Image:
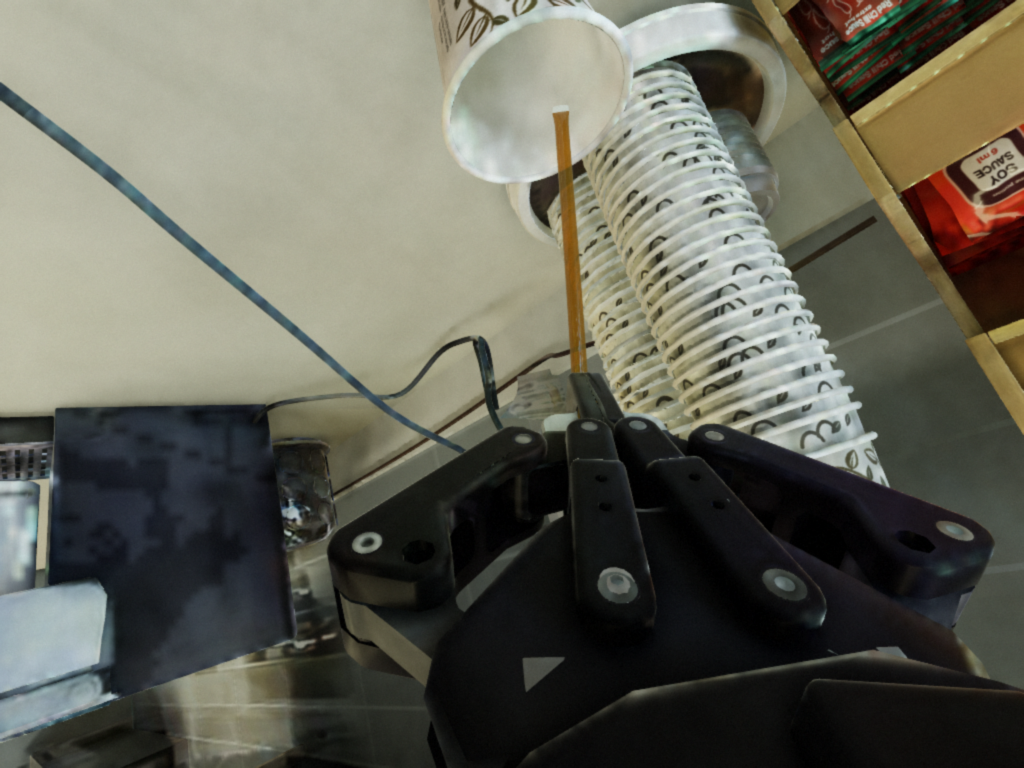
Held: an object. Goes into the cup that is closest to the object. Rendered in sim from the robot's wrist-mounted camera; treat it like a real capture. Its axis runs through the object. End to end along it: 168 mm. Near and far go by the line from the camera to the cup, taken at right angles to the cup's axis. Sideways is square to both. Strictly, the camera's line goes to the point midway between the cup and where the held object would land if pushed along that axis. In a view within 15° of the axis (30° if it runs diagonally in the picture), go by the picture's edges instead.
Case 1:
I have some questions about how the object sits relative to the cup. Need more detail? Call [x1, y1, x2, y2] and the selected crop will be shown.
[350, 0, 750, 400]
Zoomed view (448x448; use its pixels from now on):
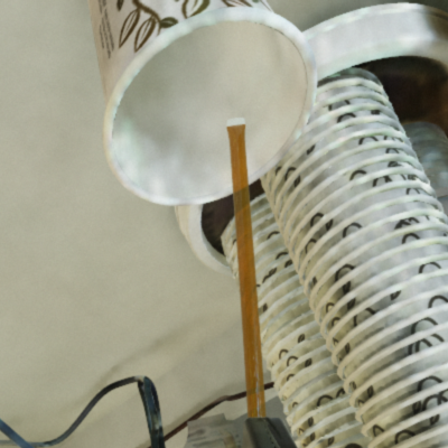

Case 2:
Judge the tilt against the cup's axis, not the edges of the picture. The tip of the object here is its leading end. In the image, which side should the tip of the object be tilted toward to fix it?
Left

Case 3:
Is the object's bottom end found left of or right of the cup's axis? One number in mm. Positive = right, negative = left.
9.9

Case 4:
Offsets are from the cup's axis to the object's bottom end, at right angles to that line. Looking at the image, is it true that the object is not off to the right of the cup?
No

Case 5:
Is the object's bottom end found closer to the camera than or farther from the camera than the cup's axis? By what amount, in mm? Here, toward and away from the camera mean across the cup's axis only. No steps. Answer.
2.4 mm closer

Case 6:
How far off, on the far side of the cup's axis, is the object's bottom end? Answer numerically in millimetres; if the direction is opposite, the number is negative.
-2.4
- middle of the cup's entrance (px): (211, 127)
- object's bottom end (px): (235, 117)
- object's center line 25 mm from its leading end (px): (239, 169)
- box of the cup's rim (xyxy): [112, 22, 310, 201]
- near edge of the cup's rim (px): (174, 41)
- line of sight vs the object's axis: 44 degrees
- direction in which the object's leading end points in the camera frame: [-0.03, -0.96, 0.28]
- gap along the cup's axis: 3.8 mm
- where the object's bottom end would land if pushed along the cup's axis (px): (232, 110)
